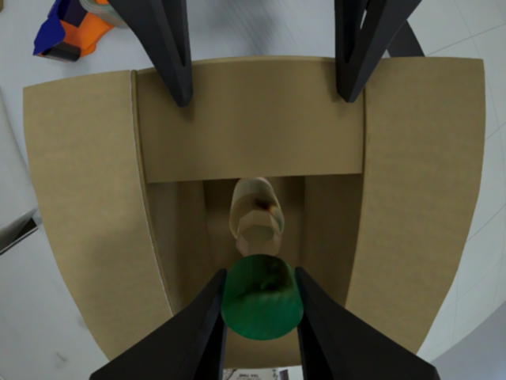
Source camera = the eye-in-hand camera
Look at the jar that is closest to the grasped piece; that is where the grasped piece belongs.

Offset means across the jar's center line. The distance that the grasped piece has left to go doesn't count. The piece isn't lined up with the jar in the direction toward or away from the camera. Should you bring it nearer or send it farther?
Nearer
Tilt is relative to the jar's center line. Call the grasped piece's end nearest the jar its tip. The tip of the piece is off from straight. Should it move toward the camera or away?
toward
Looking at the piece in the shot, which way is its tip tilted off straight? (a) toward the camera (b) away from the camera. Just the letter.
b
